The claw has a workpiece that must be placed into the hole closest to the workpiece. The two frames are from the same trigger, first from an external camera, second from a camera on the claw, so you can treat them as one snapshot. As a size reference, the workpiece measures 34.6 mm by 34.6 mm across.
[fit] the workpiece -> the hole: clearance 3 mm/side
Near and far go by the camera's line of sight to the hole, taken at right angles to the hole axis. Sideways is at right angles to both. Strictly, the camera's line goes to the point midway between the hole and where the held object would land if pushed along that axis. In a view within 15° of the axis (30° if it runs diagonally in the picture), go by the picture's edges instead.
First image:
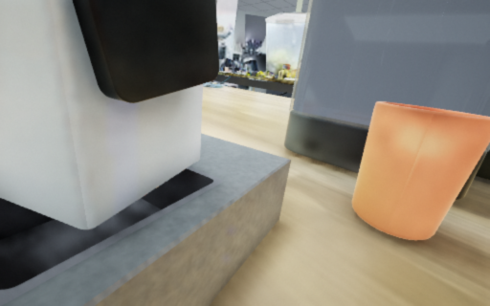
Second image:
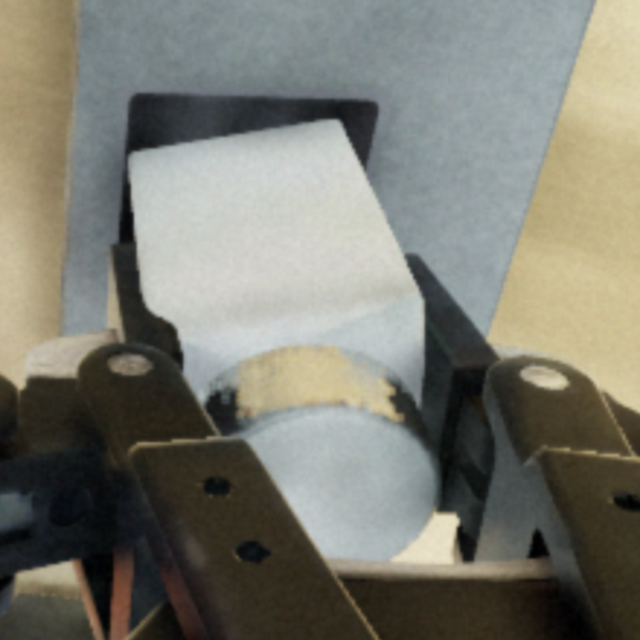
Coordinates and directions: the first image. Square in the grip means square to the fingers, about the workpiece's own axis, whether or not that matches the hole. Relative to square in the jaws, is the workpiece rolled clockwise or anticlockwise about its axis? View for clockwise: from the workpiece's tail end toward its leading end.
anticlockwise

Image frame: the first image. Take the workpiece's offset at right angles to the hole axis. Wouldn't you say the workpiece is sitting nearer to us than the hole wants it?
No

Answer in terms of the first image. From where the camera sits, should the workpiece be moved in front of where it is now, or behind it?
in front

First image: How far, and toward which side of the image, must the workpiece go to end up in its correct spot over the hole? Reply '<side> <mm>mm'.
left 1.9mm

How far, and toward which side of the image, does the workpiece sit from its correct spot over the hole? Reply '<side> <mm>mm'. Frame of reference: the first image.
right 1.9mm

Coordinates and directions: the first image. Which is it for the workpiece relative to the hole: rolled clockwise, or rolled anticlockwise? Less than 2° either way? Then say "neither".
anticlockwise

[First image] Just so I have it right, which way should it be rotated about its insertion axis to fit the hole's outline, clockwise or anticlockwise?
Clockwise

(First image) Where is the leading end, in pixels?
(102, 169)

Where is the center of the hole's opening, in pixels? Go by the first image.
(94, 181)

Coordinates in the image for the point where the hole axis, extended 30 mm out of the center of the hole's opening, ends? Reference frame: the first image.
(77, 39)

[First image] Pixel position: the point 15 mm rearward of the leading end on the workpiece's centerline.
(94, 106)

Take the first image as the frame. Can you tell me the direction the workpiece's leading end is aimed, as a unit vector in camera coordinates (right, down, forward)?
[-0.11, 0.93, 0.34]

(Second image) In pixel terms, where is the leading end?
(242, 221)

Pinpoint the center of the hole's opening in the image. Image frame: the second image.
(239, 202)

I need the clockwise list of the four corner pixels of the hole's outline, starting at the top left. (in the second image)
(129, 92), (381, 100), (336, 300), (113, 293)

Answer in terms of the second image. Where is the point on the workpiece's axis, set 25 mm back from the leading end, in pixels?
(265, 308)

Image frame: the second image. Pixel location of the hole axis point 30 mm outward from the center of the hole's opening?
(266, 310)

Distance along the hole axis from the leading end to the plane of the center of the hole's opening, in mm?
2.2 mm

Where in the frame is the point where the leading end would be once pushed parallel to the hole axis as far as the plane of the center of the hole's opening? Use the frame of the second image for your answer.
(240, 214)

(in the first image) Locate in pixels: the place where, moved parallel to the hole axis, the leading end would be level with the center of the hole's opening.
(103, 177)

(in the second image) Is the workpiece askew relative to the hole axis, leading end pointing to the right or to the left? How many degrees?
0°
